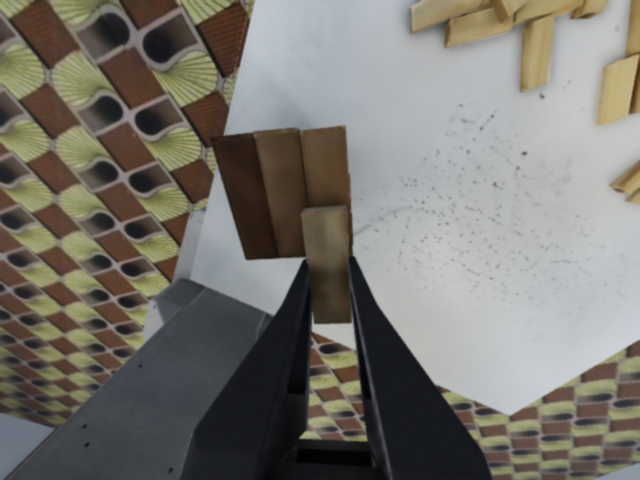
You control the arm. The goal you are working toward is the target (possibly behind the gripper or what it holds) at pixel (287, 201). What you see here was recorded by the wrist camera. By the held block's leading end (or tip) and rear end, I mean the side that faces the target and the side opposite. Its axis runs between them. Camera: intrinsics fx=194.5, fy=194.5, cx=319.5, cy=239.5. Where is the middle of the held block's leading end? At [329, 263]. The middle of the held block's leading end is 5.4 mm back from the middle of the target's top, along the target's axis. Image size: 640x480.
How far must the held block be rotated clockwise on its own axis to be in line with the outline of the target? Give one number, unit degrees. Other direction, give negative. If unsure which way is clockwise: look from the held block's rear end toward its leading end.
-1

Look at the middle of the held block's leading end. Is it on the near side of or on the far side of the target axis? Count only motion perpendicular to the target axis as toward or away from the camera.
Far side

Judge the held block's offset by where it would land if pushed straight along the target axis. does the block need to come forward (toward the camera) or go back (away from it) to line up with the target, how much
forward, 26.0 mm

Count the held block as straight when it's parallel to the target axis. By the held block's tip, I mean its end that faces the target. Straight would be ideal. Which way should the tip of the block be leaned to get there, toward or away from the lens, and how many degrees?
Toward the lens, 4°

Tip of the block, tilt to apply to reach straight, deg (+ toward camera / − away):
4°

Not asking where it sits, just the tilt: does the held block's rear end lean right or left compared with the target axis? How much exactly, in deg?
1° left

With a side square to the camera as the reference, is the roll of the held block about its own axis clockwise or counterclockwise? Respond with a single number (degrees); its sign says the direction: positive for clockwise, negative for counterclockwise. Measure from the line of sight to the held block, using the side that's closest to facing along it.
-7

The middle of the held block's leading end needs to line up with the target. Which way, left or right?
Left

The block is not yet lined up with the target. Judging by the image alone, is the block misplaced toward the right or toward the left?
Toward the right

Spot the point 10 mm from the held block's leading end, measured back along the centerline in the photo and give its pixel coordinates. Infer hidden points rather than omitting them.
[329, 271]

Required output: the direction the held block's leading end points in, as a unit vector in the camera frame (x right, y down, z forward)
[0.07, -0.33, 0.94]

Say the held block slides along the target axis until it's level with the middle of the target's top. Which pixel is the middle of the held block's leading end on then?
[329, 258]

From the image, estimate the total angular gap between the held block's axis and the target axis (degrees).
4
